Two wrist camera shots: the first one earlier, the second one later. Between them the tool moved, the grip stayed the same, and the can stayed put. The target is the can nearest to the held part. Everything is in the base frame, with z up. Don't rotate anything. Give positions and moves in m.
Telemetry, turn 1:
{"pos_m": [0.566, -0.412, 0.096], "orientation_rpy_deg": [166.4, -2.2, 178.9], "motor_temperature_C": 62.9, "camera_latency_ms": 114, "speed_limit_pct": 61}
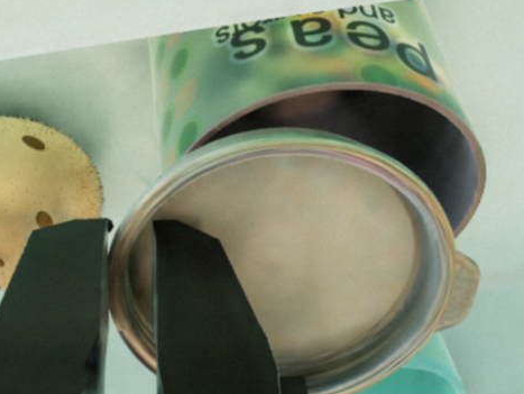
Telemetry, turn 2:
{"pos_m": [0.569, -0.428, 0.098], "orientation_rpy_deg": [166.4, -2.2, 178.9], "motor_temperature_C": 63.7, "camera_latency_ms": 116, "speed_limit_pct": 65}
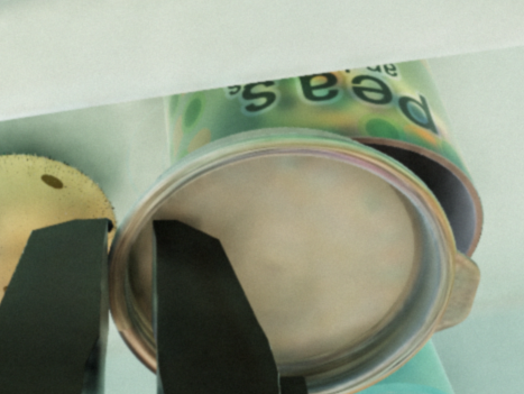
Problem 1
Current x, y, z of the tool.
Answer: [0.569, -0.428, 0.098]
